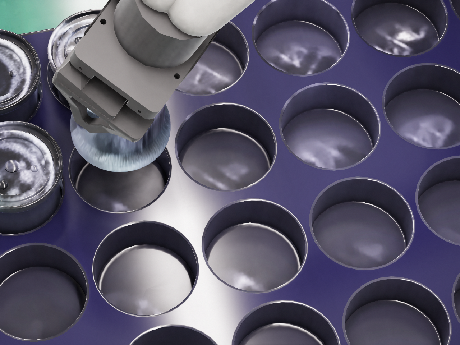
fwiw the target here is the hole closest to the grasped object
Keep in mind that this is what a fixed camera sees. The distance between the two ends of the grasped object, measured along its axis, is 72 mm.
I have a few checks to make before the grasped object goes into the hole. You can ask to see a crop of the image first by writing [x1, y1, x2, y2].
[30, 60, 220, 250]
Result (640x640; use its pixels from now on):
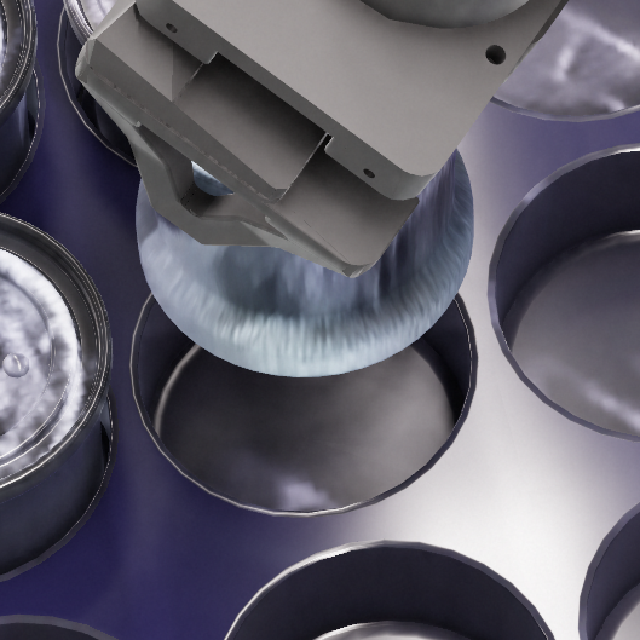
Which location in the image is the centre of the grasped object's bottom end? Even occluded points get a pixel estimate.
x=306, y=235
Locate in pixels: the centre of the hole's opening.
x=305, y=362
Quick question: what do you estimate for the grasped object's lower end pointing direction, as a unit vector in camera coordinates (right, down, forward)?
[-0.03, 0.50, 0.86]
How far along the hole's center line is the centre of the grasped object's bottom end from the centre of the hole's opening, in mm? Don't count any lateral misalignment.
37.4 mm
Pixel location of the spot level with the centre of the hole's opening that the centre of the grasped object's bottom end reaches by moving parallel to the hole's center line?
x=310, y=325
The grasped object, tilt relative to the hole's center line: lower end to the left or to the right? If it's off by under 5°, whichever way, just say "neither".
neither
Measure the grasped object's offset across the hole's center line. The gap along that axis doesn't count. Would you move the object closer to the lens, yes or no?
Yes
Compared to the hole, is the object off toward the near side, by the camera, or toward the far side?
Toward the far side, 9.1 mm.
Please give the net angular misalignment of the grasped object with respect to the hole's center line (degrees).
0°
